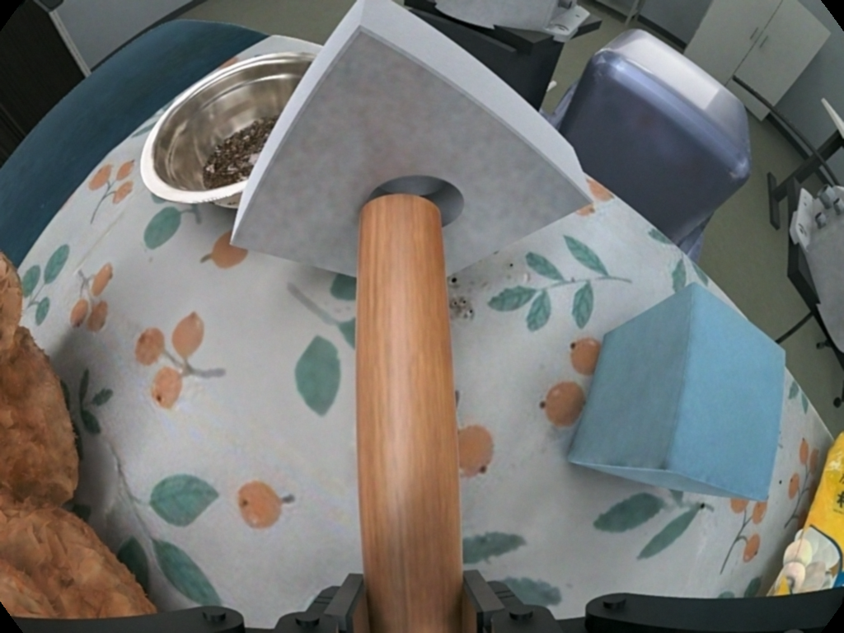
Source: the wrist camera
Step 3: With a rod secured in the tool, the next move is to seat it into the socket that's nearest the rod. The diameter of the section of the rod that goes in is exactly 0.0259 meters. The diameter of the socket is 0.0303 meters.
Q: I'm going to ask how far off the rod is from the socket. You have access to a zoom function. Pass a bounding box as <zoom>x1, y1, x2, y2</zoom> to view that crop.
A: <zoom>200, 90, 690, 580</zoom>
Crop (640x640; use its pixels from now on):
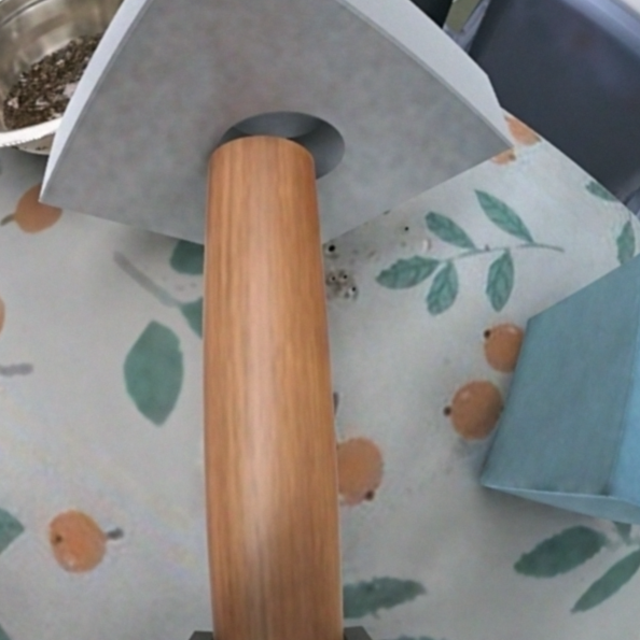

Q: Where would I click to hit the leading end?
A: [261, 164]

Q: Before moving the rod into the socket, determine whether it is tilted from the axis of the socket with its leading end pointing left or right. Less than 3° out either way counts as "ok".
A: ok

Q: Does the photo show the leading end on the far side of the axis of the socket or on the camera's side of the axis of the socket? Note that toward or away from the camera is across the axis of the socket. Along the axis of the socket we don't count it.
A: Far side

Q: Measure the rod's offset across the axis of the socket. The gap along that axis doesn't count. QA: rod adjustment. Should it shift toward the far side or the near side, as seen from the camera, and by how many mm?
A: Near side, 3 mm

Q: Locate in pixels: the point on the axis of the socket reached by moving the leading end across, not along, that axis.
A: [281, 156]

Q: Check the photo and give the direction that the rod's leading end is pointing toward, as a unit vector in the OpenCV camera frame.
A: [-0.04, -0.97, 0.26]

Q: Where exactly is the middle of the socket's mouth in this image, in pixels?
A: [281, 153]

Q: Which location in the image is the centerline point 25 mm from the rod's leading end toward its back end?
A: [263, 261]

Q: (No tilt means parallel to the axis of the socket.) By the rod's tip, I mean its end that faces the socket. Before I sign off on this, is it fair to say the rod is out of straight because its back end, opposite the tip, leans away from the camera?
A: Yes

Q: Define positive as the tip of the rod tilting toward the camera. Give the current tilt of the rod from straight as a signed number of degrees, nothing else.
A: 4

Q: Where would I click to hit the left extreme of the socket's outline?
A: [217, 156]

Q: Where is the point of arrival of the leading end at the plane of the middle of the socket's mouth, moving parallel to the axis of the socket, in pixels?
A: [261, 161]

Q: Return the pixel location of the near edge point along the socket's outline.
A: [281, 110]

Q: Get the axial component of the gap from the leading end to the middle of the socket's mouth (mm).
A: 1
